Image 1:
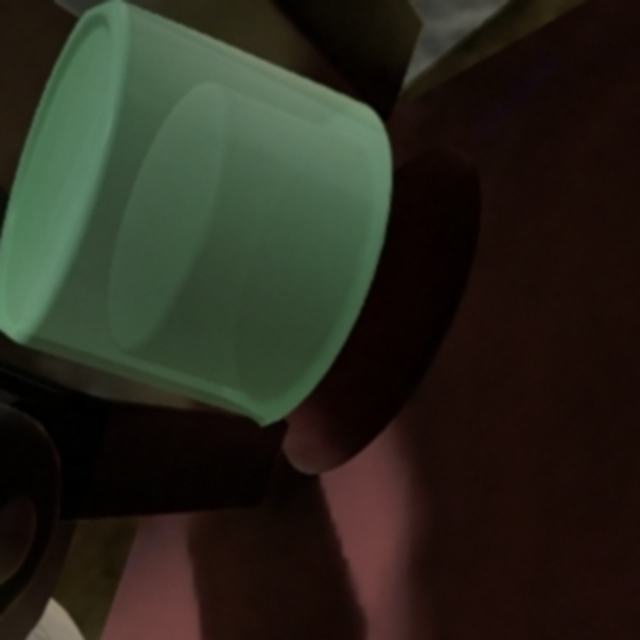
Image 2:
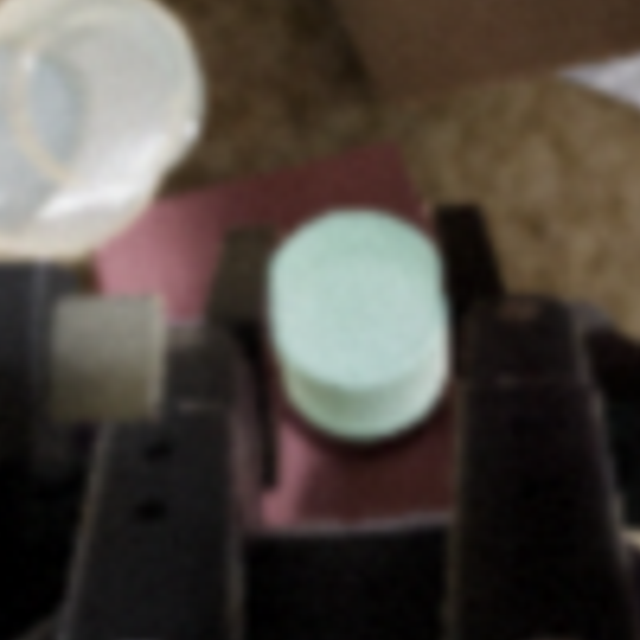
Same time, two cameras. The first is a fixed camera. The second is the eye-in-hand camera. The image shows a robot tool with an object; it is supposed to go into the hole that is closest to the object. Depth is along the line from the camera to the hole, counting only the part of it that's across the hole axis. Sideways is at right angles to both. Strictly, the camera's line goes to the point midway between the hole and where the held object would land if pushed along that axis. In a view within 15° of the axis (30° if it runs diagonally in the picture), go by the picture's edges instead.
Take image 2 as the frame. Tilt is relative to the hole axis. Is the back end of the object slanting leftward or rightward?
It slants leftward.
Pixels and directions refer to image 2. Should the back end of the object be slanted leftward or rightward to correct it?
It should be slanted rightward.
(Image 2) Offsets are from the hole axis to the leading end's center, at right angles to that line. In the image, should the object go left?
Yes
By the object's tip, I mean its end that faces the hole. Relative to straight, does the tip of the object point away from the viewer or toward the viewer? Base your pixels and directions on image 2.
away
